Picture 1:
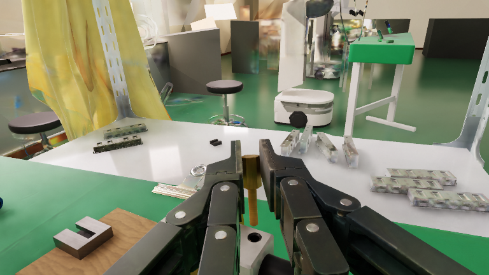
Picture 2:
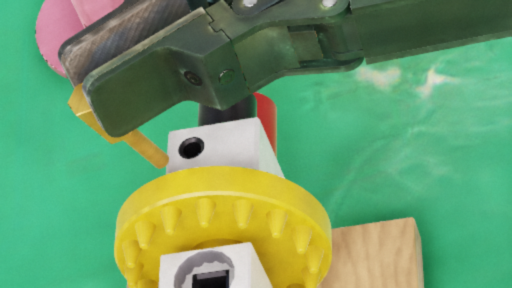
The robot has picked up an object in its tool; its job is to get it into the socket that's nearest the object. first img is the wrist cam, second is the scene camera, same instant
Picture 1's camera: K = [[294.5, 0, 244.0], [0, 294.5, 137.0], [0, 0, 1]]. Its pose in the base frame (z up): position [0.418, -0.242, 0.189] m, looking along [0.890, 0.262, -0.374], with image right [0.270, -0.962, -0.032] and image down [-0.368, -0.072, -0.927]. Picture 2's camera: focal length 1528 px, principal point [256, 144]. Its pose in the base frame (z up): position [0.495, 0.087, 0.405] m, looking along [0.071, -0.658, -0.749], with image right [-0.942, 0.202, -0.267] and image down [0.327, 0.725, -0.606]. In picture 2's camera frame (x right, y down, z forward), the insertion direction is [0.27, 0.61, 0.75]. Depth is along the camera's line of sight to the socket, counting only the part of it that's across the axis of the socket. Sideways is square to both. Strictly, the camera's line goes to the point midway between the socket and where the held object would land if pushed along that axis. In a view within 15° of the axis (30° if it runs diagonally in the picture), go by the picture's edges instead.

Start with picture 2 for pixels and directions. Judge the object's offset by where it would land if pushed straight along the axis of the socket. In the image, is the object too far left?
Yes
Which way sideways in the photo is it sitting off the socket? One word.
left
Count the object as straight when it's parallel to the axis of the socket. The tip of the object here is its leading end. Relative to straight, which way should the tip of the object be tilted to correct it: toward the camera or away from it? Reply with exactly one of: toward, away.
toward
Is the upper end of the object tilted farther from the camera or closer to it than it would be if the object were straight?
closer
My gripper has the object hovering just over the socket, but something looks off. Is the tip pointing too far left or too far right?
Too far right.
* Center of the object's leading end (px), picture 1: [254, 225]
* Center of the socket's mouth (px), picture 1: [254, 237]
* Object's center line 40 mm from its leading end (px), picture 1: [250, 157]
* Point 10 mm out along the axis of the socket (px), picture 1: [254, 222]
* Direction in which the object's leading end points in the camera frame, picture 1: [0.05, 0.99, 0.12]
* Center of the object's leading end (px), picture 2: [163, 162]
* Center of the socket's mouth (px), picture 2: [191, 148]
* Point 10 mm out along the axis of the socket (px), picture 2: [180, 126]
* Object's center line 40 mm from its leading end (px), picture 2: [86, 98]
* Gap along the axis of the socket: 1 mm
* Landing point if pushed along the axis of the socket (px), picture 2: [164, 164]
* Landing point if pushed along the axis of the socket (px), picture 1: [254, 226]
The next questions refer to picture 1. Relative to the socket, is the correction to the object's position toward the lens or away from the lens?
Toward the lens
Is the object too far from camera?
Yes
